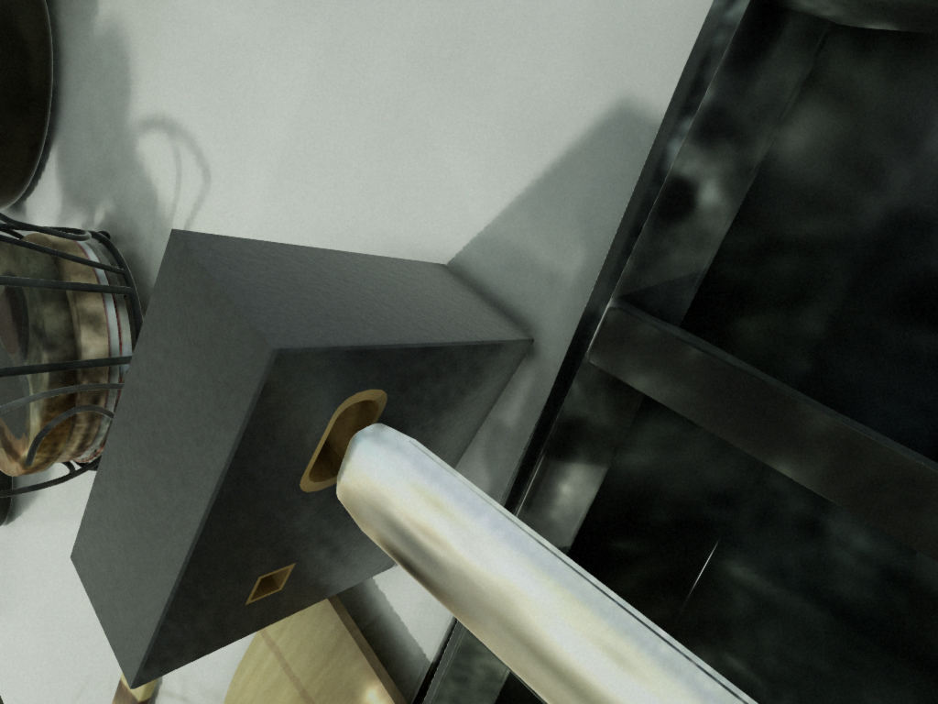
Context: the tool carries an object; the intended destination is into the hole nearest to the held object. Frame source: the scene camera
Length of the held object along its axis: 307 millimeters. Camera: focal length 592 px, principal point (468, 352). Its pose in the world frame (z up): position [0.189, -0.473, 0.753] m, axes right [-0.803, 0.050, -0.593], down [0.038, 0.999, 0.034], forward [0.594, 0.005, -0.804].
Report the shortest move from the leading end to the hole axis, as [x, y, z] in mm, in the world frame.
[-0.1, -0.1, -0.1]
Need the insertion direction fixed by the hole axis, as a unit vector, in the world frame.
[0.78, -0.63, 0.00]
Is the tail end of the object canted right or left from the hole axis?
right
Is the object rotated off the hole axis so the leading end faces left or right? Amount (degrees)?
9° left
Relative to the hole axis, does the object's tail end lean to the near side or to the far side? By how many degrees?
3° to the near side
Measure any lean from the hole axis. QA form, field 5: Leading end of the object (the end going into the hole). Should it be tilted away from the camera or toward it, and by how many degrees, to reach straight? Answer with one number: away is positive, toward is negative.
-3°
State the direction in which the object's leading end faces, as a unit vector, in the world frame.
[0.86, -0.51, 0.06]
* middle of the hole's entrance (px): (343, 442)
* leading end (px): (353, 455)
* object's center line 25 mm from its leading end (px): (452, 538)
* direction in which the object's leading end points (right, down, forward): [-0.75, -0.47, 0.46]
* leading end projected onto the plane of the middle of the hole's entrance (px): (343, 442)
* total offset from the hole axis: 0.2 mm
